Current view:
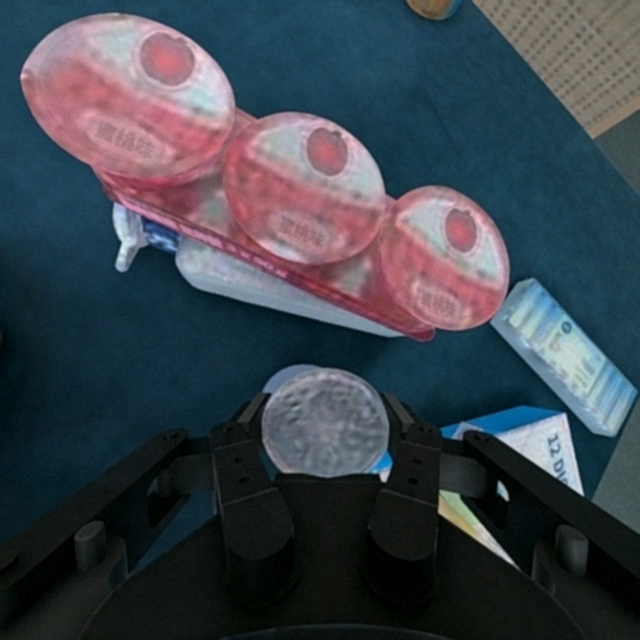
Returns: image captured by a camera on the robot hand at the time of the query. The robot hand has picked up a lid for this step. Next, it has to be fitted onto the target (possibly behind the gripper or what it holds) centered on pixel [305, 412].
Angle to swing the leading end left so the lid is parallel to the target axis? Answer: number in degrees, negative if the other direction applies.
13

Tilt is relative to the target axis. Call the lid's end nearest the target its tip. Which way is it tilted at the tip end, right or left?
right

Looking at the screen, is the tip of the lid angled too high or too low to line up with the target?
Too high

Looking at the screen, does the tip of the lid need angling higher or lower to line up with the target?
Lower

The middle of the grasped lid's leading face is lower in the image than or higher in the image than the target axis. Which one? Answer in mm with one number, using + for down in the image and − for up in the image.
-1

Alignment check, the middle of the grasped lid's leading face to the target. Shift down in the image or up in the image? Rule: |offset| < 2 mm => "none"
none

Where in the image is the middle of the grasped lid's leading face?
(324, 425)

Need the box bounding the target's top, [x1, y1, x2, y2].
[257, 365, 349, 462]

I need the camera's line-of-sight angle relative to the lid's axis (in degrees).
34 degrees

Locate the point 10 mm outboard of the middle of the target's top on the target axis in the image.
(308, 415)

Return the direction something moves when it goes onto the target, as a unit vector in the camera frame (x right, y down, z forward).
[-0.23, 0.14, 0.96]

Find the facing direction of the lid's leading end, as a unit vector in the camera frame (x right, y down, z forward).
[0.00, -0.21, 0.98]

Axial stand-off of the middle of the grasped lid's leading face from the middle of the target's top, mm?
37 mm

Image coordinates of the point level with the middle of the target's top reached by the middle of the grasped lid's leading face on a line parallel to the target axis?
(309, 411)
